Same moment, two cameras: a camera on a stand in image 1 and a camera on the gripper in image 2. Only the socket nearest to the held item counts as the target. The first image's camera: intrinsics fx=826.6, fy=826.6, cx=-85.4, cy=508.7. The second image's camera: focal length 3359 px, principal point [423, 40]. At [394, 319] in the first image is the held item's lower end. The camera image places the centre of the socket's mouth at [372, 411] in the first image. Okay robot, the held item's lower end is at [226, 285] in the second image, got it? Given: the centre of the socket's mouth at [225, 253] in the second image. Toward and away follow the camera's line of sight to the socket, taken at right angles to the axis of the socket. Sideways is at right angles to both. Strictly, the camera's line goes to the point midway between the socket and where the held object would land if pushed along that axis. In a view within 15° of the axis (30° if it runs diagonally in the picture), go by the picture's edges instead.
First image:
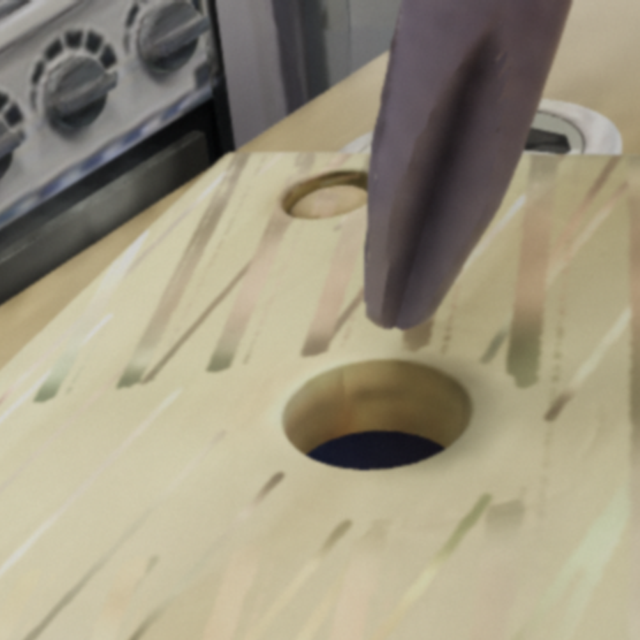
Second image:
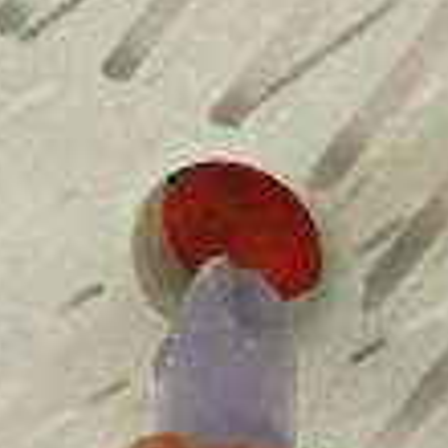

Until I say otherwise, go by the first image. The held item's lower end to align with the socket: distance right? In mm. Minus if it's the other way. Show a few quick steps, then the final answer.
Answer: Leading end at [394, 319], socket at [372, 411]
Gap along the axis ≈ 8.7 mm
Pushed straight in, it lands at [393, 398]
Its miss has a component of 21.8 px right
Scale that way ≈ 12.8 px/mm
Offset = 21.8 / 12.8 = 1.7 mm
Final answer: -1.7
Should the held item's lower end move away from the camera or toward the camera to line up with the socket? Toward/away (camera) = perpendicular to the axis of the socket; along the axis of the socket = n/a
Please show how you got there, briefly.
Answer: The first image: leading end at [394, 319], socket at [372, 411]
The second image: leading end at [226, 285], socket at [225, 253]
Let g be the gap along the axis, d the offset away from the first image's camera, and s the offset to the right in the first image
s ≈ 1.7 mm
In the first image it looks 7.5 mm out along the axis: 0.75 g + 0.66 d - 0.01 s = 7.5
In the second image it looks 1.8 mm out along the axis: 0.39 g - 0.91 d - 0.1 s = 1.8
Solving: g = 8.7 mm, d = 1.5 mm
Final answer: toward
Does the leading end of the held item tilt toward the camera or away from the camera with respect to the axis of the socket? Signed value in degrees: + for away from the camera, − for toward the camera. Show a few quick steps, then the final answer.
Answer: If it were straight, the held item would be seen about 54° from end-on
It's seen about 60° from end-on
Its tail end leans 60 - 54 = 6° away from the camera, so its leading end points toward the camera
Final answer: -6
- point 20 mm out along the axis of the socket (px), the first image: [368, 208]
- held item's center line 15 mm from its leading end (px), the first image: [446, 132]
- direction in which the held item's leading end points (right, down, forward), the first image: [0.14, 0.73, 0.67]
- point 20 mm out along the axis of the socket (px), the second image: [158, 342]
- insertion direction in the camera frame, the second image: [0.18, -0.25, 0.95]
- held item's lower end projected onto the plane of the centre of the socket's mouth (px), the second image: [253, 248]
